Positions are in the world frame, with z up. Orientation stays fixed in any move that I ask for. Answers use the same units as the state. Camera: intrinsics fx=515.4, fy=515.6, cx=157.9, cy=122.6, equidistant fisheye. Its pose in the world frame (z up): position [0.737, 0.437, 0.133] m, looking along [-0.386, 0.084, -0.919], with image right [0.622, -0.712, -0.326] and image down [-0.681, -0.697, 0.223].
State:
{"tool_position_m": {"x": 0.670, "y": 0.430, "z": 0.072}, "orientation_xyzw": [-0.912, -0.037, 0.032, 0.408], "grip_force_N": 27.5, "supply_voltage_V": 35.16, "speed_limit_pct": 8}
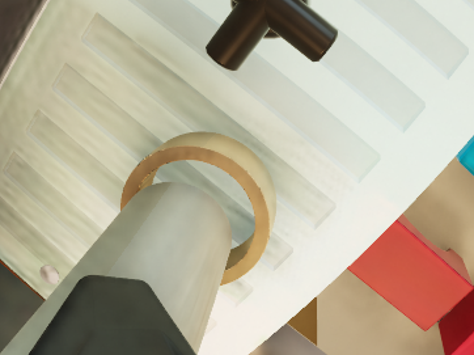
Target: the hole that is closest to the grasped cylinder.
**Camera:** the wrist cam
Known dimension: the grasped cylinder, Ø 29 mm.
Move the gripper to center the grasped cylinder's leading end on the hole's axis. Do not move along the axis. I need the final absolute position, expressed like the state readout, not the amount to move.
{"x": 0.674, "y": 0.429, "z": 0.072}
